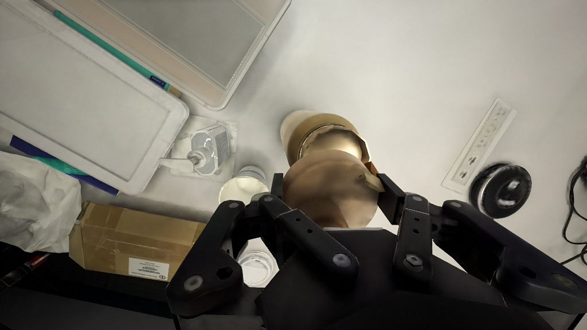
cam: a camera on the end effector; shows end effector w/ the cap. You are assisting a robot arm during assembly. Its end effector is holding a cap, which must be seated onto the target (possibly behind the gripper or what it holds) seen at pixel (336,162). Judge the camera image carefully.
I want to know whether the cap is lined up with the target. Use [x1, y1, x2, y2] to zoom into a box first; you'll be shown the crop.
[240, 100, 430, 290]
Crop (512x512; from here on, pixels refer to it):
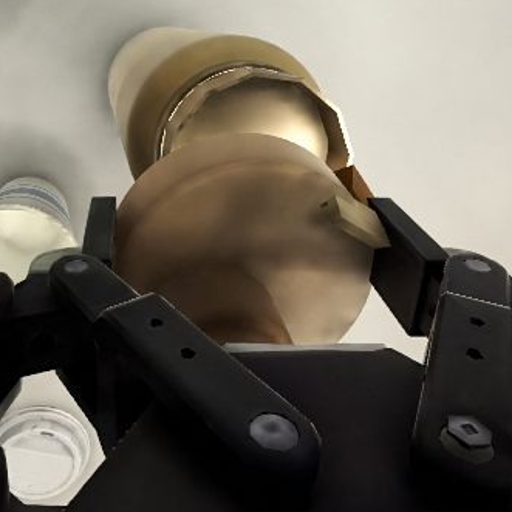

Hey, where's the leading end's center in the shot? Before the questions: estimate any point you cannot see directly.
(230, 247)

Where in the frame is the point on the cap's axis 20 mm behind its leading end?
(246, 283)

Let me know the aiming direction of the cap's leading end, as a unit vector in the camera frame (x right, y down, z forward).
[-0.09, -0.39, 0.92]

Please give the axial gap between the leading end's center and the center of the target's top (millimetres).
26.9 mm

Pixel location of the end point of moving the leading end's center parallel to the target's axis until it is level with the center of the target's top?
(211, 217)

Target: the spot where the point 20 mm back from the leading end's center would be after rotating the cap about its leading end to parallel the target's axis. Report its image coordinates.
(247, 275)

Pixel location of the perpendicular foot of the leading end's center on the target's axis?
(286, 191)

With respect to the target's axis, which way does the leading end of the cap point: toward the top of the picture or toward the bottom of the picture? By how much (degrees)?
Up, 7°

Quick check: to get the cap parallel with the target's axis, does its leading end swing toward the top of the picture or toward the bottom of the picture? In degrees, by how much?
Down, 7°

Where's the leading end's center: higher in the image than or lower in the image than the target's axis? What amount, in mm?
Lower, 17.6 mm

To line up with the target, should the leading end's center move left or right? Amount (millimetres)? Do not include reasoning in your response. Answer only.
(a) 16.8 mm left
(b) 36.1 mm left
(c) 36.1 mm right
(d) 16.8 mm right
d

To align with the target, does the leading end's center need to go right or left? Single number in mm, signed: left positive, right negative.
-16.8

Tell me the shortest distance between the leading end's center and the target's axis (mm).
24.4 mm
